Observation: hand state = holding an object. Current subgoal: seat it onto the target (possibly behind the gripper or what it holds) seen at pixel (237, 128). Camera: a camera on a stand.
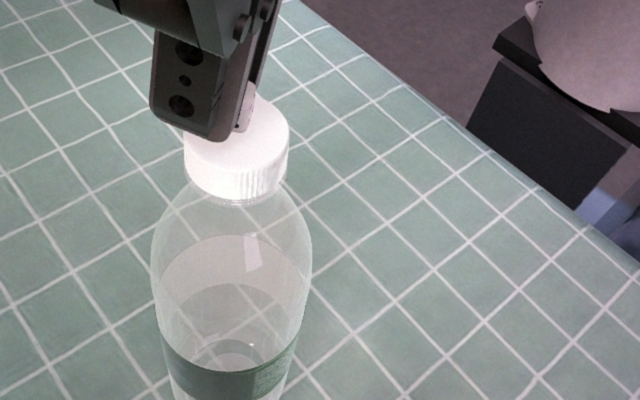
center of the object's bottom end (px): (229, 119)
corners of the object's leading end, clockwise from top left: (214, 102), (253, 111), (245, 137), (204, 128)
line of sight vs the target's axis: 42°
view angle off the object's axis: 48°
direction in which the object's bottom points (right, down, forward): [-0.18, 0.65, 0.74]
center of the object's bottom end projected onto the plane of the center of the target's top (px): (229, 129)
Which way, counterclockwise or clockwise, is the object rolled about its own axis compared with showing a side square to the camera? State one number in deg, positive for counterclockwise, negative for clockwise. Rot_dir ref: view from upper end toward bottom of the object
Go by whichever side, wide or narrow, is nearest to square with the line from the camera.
-10
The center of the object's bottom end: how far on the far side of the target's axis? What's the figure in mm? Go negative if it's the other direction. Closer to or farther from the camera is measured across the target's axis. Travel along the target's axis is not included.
-0.6
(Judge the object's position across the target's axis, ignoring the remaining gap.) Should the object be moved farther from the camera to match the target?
Yes
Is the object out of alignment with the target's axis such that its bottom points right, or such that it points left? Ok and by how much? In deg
left, 3°
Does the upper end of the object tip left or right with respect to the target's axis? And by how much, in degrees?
right, 3°
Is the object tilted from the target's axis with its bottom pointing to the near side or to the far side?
near side
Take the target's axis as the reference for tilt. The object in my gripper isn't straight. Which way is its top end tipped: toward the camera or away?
Away from the camera.
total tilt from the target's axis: 6°
